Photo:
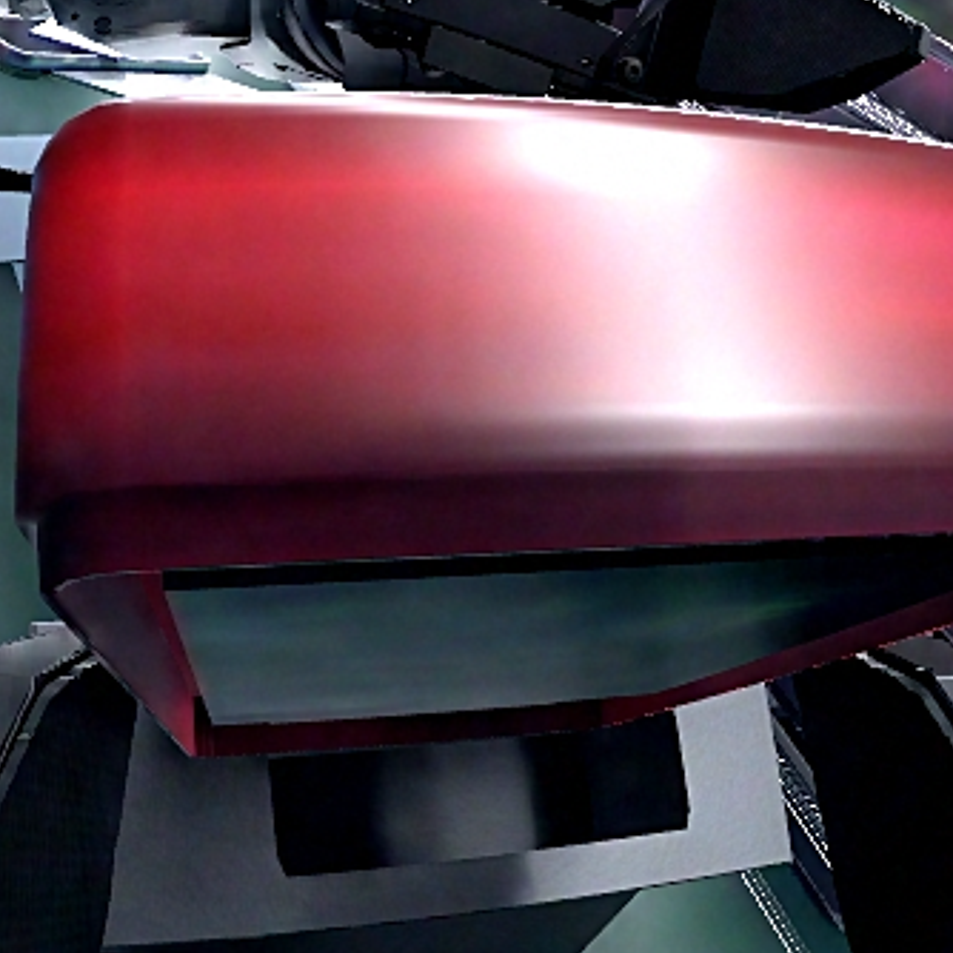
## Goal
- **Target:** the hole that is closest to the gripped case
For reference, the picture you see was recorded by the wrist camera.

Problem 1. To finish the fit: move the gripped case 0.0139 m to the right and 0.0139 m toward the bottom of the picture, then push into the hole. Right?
No. Tilt the gripped case's back end 3° to the right and 4° toward the top of the picture, pivoting on its leading end. Then make that move, and slide it straight in.
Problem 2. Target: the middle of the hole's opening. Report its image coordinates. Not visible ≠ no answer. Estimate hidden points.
(488, 780)
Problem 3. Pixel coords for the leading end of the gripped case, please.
(395, 675)
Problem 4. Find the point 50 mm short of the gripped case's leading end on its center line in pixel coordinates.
(467, 606)
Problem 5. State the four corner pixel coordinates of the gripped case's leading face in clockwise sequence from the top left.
(185, 617), (583, 596), (597, 728), (193, 758)
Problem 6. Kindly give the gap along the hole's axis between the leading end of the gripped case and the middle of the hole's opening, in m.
0.0029 m
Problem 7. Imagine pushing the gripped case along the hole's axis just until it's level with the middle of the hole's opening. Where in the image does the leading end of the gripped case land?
(391, 679)
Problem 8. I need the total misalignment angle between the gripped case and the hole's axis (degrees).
5°
